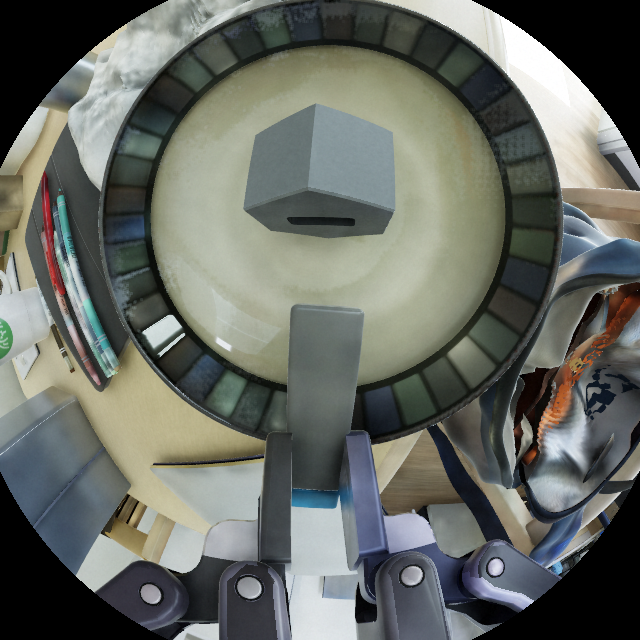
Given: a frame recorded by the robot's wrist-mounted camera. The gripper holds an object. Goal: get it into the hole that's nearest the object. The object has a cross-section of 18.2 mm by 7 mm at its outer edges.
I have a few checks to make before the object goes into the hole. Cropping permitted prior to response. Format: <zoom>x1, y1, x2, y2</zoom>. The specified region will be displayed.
<zoom>160, 160, 540, 540</zoom>
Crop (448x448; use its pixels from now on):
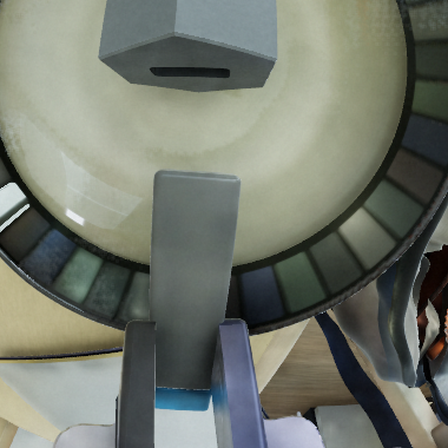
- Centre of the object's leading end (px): x=198, y=171
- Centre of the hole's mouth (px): x=190, y=72
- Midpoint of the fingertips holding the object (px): x=182, y=343
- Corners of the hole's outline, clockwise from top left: x=147, y=67, x=230, y=68, x=229, y=78, x=155, y=76
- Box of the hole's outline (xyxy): [147, 67, 230, 78]
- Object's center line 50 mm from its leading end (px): x=183, y=357
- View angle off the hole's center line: 73°
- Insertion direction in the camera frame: [0.06, -0.99, -0.11]
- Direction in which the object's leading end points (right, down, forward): [0.07, -0.98, -0.16]
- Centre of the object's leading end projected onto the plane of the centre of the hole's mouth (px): x=204, y=64
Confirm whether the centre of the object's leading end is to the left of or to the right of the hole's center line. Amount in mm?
Right, 3 mm
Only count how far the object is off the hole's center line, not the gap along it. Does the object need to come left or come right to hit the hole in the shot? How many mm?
Left, 3 mm
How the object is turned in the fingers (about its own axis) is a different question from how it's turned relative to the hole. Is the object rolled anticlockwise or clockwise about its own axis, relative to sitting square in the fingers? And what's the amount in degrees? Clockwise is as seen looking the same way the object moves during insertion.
Anticlockwise, 5°
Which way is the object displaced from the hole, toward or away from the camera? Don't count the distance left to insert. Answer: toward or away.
toward
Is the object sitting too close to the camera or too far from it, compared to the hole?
Too close
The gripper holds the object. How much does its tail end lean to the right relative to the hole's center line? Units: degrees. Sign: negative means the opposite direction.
-1
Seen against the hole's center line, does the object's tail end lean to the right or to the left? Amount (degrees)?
Left, 1°
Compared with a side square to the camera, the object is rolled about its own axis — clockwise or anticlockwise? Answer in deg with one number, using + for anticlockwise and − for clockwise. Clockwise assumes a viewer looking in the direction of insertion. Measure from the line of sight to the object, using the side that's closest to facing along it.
-2
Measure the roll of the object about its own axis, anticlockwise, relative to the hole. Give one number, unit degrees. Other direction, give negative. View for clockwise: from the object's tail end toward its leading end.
-7
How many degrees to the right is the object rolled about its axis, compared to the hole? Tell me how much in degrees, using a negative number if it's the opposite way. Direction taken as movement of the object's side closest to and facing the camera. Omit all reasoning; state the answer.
7
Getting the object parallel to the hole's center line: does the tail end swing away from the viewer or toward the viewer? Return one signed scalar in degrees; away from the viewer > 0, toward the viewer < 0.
-3
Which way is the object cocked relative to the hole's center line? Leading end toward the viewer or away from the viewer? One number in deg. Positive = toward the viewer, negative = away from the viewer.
3
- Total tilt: 3°
